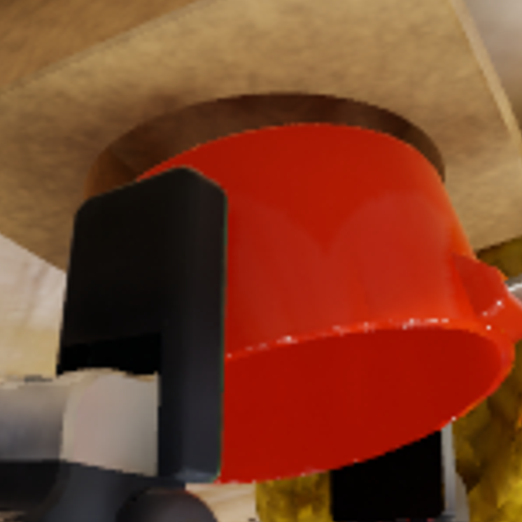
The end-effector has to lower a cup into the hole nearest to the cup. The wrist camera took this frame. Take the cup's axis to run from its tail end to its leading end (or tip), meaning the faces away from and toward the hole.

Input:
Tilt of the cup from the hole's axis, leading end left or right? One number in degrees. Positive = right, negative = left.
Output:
-7
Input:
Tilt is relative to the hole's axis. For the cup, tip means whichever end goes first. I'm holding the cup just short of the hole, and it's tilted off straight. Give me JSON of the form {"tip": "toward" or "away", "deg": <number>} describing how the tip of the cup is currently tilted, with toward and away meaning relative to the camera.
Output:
{"tip": "away", "deg": 5}
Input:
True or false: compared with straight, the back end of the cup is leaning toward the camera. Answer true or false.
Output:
true
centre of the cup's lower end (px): [268, 238]
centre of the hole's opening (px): [265, 204]
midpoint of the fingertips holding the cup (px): [288, 253]
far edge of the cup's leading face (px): [275, 317]
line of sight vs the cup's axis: 58 deg
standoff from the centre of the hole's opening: 6.3 mm
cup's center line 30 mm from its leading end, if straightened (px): [280, 411]
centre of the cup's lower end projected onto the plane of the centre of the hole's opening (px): [265, 205]
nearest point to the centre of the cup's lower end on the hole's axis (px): [267, 237]
